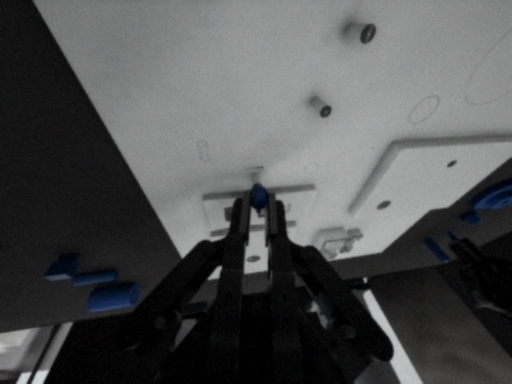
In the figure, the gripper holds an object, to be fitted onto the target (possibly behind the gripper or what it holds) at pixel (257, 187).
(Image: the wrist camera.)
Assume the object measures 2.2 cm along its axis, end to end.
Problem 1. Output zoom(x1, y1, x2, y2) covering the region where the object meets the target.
zoom(210, 160, 310, 260)
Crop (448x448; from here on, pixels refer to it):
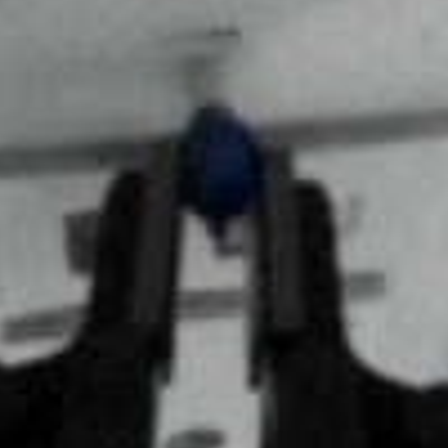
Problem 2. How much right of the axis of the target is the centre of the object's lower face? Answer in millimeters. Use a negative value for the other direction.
0.3
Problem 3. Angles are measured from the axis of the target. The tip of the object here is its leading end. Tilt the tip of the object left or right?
Left
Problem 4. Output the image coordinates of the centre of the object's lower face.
[218, 138]
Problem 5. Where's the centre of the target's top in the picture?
[212, 121]
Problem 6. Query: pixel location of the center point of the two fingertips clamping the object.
[217, 204]
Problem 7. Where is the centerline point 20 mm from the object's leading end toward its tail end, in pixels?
[215, 223]
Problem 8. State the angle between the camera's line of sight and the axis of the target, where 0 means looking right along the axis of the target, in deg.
45 degrees
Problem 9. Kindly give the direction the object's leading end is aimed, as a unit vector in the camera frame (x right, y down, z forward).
[0.04, -0.76, 0.65]
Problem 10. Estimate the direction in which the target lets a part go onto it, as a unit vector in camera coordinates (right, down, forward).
[-0.17, -0.70, 0.69]
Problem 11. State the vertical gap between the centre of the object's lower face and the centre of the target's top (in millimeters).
4.5 mm
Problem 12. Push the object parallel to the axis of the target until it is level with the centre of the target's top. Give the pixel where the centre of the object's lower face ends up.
[214, 122]
